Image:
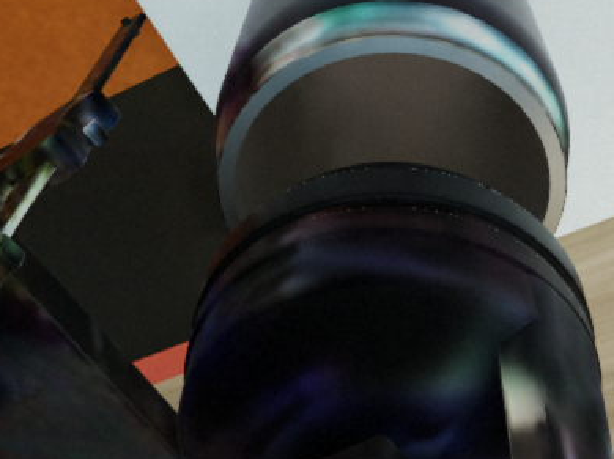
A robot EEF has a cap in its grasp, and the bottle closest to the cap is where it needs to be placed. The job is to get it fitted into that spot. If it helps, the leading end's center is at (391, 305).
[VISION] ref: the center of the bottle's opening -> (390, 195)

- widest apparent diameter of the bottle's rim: 316 px
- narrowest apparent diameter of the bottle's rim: 262 px
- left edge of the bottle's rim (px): (233, 197)
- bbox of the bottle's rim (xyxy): [234, 52, 550, 315]
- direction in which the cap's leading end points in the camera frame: [0.05, -0.47, 0.88]
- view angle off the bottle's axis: 34°
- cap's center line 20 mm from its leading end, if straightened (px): (392, 376)
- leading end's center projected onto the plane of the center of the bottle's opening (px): (390, 241)
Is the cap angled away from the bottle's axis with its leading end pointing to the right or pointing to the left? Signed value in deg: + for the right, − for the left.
+1
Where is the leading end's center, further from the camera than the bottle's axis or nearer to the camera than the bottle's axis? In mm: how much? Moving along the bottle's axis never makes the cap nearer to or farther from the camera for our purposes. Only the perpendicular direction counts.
13 mm further
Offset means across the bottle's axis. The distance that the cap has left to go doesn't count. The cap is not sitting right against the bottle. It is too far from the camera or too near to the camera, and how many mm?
Too far from the camera, by 13 mm.
